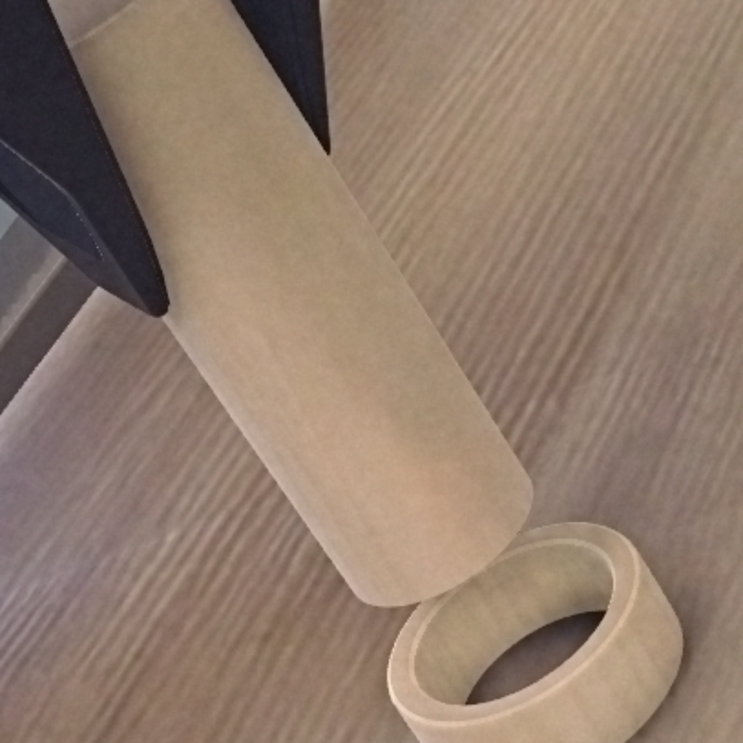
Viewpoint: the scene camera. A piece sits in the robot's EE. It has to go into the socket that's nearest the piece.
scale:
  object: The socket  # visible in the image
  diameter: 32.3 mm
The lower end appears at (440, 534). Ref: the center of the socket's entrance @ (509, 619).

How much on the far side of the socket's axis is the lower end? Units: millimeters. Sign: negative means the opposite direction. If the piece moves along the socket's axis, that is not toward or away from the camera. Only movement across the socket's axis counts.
2.1
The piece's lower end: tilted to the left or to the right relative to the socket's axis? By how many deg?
0.0°
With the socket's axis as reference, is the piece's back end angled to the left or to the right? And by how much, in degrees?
0.0°
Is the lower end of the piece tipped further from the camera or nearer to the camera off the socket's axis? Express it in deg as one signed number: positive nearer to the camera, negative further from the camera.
1.1
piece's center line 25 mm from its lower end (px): (353, 401)
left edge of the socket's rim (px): (413, 682)
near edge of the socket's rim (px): (545, 673)
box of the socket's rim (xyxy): [410, 539, 611, 703]
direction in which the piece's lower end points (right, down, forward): [0.47, 0.72, 0.51]
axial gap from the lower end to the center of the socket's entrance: 17.2 mm
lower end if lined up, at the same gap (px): (453, 534)
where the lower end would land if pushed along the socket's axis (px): (496, 618)
